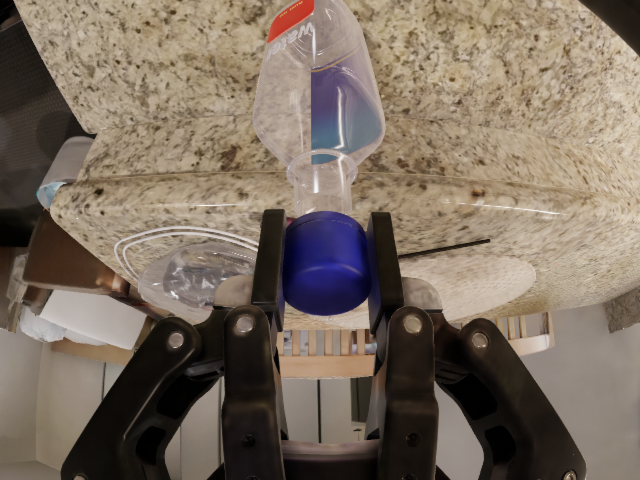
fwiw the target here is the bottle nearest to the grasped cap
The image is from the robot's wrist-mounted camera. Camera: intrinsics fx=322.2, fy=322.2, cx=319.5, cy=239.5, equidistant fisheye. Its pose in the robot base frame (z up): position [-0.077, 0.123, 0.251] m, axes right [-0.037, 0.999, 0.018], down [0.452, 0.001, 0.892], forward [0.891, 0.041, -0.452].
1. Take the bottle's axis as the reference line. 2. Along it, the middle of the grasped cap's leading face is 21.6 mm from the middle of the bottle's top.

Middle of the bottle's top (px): (322, 209)
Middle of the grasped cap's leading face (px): (324, 242)
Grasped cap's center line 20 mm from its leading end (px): (325, 286)
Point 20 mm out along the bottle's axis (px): (324, 251)
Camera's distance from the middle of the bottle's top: 13.8 cm
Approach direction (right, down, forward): [-0.02, -0.89, 0.45]
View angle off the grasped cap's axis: 46.1°
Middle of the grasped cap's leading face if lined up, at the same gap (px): (324, 255)
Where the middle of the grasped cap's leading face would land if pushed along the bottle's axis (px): (323, 193)

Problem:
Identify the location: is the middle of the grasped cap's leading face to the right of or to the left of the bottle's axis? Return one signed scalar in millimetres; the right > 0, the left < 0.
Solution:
0.2

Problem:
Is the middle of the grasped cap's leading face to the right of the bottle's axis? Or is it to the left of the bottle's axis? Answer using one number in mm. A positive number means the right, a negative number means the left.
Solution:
0.2

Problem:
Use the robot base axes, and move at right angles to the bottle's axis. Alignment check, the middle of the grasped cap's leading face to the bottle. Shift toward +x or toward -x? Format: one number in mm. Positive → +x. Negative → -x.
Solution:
11.5

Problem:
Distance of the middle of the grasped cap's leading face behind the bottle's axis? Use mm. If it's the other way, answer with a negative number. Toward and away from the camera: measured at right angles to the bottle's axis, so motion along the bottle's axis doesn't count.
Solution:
-11.5

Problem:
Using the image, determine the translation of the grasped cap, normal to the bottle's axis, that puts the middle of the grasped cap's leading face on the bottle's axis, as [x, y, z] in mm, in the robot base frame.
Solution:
[11.5, 0.5, 0.0]

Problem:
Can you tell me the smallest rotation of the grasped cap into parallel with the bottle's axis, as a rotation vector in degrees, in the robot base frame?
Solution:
[-1, 17, 0]

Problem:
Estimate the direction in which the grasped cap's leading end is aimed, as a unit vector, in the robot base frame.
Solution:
[0.30, 0.02, -0.95]

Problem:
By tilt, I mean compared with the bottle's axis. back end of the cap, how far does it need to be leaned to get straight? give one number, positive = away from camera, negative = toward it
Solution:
+17.5°

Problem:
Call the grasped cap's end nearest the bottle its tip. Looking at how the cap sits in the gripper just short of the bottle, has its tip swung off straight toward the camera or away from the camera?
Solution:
Its tip has swung 17.5° away from the camera.
